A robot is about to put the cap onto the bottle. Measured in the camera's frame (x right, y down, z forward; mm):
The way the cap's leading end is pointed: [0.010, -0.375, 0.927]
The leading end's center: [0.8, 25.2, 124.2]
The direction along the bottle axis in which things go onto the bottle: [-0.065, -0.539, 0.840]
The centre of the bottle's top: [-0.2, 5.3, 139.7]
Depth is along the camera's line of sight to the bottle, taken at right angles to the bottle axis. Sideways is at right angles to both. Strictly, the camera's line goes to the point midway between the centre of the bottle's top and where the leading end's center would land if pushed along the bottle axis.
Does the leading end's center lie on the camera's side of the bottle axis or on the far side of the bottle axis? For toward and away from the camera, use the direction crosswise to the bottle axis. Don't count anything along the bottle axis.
far side
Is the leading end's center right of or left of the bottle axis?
left
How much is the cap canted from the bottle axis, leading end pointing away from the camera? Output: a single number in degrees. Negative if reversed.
+11
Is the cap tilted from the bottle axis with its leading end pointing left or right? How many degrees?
right, 3°
